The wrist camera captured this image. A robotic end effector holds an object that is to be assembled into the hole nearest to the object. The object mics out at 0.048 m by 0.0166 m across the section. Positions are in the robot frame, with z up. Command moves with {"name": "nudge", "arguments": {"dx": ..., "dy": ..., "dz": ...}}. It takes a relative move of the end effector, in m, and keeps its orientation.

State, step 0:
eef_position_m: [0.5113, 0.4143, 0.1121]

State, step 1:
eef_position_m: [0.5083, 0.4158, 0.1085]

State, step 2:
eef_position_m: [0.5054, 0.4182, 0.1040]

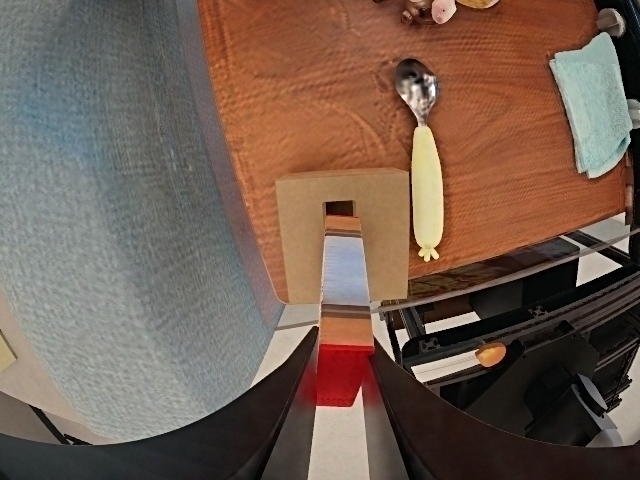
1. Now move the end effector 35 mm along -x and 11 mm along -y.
{"name": "nudge", "arguments": {"dx": -0.0350, "dy": -0.0110, "dz": 0.0000}}
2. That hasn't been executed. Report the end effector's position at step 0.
[0.5113, 0.4143, 0.1121]
